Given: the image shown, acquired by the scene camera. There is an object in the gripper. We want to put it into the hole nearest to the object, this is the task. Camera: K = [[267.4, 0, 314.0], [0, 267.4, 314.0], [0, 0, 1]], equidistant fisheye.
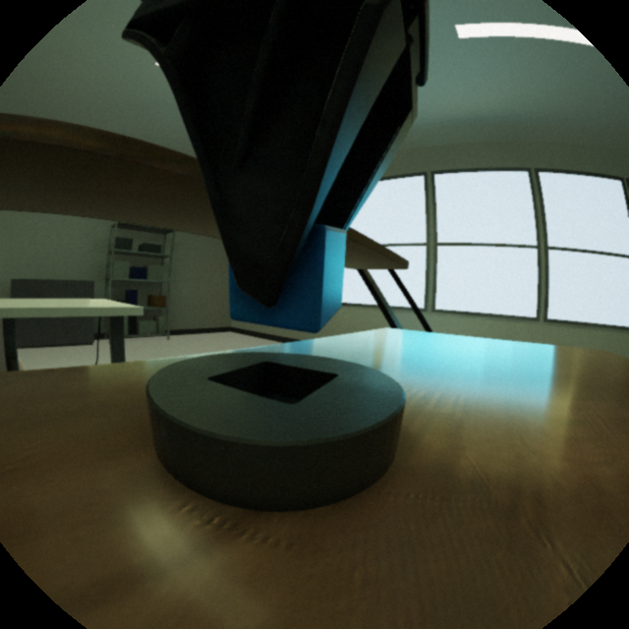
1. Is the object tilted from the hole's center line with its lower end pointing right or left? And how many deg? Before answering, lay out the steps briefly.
Lower end at [290, 314]
10 mm back along its center line: [290, 284]
If it were straight, that would be at [291, 283]
The difference has a component of 0.9 px left
At about 3.09 px/mm, that's 0.9 / 3.09 = 0.3 mm
Its top leans asin(0.3 / 10) = 2° that way, so its lower end points right
Answer: right, 2 degrees
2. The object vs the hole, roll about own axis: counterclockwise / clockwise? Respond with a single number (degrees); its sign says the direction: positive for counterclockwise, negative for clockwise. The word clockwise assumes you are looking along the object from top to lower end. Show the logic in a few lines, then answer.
Across its lower end, its midline runs from [252, 308] to [332, 320]
Matched to the hole, that would run from [255, 307] to [330, 321]
So it's rolled about 8° counterclockwise
Answer: +8
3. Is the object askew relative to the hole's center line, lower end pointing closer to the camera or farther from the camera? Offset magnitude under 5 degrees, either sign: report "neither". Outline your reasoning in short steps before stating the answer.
If it were straight, the object would be seen about 87° from end-on
It's seen about 73° from end-on
Its top leans 87 - 73 = 14° closer to the camera, so its lower end points farther from the camera
Answer: farther
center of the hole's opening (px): [276, 377]
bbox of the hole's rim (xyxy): [204, 360, 340, 405]
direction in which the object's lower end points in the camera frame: [-0.05, 0.96, 0.28]
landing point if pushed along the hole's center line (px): [287, 377]
